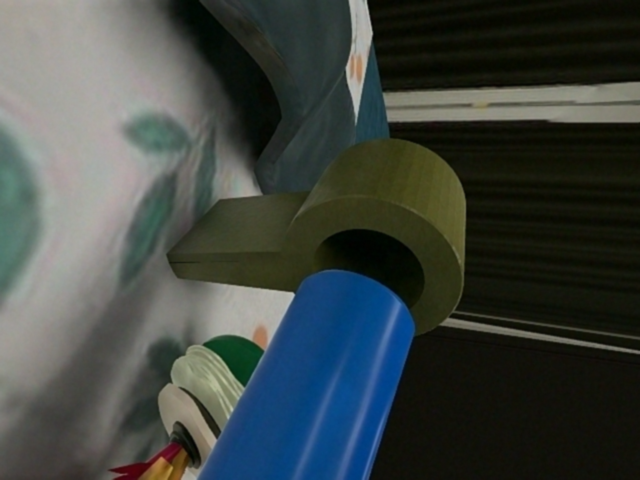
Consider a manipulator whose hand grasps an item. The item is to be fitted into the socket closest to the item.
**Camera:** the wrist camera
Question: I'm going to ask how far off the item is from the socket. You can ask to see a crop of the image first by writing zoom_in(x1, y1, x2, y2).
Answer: zoom_in(160, 160, 480, 480)
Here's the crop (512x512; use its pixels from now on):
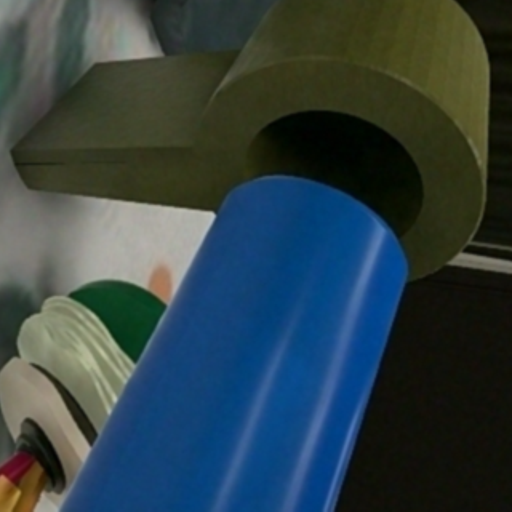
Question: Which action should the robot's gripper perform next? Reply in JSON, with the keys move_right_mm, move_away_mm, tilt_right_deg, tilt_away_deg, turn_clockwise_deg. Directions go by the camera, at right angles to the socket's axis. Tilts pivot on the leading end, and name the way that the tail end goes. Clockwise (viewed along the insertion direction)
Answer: {"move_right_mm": -0.1, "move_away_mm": -0.4, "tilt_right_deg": 5, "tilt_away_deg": -16, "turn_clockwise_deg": 0}
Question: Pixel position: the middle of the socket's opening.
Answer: (330, 186)
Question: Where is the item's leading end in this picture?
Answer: (316, 230)
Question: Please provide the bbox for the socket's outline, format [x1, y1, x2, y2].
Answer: [244, 110, 423, 252]
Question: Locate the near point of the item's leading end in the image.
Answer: (329, 182)
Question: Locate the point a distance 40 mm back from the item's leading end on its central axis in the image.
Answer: (224, 449)
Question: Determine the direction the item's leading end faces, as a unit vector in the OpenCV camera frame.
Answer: [0.40, -0.72, 0.56]
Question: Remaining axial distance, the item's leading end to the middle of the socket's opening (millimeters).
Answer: 12.1 mm
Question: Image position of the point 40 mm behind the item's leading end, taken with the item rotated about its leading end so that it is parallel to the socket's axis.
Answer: (252, 432)
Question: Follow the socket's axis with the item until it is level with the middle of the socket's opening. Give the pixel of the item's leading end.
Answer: (330, 188)
